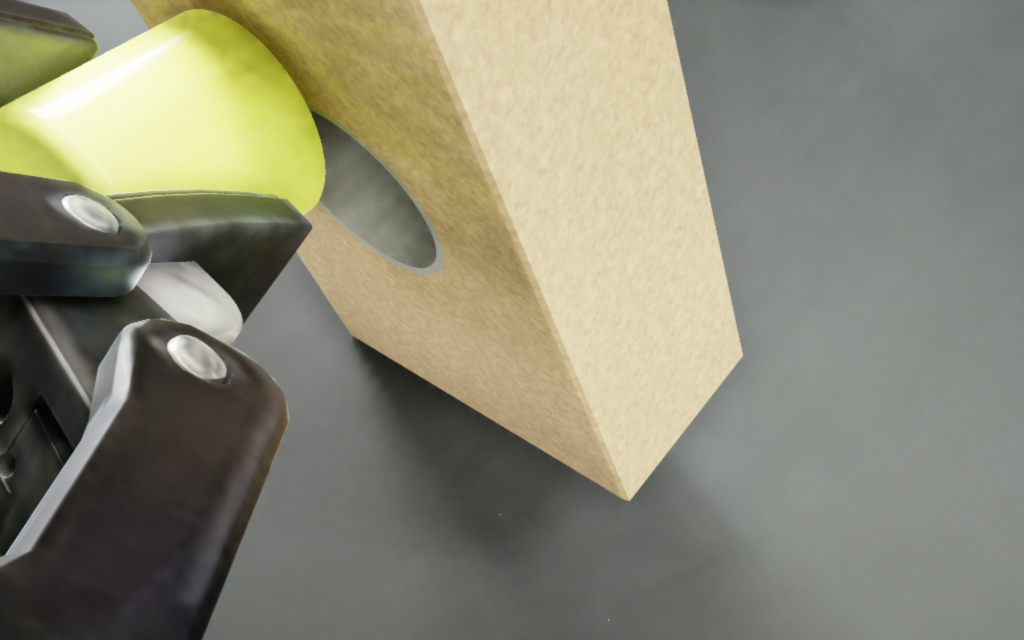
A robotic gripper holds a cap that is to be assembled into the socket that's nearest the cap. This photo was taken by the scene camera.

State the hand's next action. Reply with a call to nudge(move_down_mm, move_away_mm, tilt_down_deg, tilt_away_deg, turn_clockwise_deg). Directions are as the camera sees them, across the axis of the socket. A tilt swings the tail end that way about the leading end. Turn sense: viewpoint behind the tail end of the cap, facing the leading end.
nudge(17.5, 5.4, 9, 14, 0)

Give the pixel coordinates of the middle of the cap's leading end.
(243, 116)

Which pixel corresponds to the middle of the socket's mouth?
(352, 189)

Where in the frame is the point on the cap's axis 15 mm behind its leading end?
(156, 169)

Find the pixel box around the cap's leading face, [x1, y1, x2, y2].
[165, 8, 325, 215]

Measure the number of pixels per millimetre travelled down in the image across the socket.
7.0

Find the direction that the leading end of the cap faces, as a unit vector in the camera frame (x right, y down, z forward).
[0.61, -0.55, 0.57]

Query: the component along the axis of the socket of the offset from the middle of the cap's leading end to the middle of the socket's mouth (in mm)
5.8

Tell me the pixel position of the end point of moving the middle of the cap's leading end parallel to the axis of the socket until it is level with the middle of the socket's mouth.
(273, 89)
